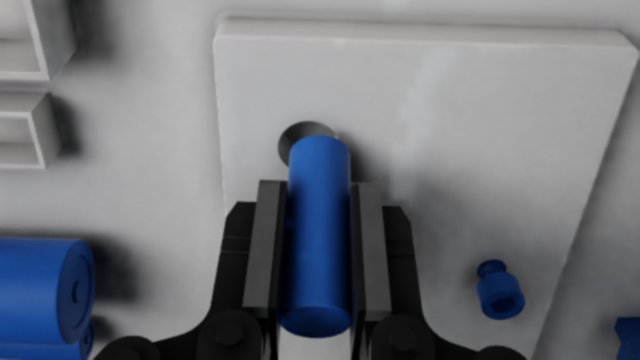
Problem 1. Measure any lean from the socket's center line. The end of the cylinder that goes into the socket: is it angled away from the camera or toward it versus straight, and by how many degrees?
Toward the camera, 15°
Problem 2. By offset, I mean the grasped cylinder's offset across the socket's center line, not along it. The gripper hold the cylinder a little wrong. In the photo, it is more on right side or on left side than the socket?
Right side
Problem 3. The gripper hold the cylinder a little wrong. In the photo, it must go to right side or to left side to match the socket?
Left side
